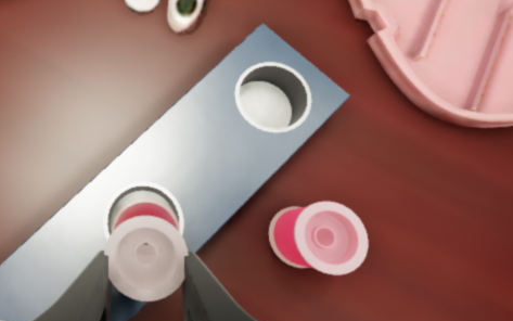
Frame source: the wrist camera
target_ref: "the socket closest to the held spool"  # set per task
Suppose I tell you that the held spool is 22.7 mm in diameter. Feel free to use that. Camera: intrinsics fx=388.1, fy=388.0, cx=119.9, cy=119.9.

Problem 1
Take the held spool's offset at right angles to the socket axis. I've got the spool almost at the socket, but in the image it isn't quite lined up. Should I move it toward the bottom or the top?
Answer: top
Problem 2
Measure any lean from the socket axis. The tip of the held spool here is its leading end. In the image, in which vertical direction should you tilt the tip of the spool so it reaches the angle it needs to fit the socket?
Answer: Down
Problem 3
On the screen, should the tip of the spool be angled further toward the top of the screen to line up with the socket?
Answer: No
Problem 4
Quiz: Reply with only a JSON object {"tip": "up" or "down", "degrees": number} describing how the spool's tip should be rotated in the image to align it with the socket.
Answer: {"tip": "down", "degrees": 16}
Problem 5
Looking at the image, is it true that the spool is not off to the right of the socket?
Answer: No
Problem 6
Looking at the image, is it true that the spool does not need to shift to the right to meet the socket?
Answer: Yes
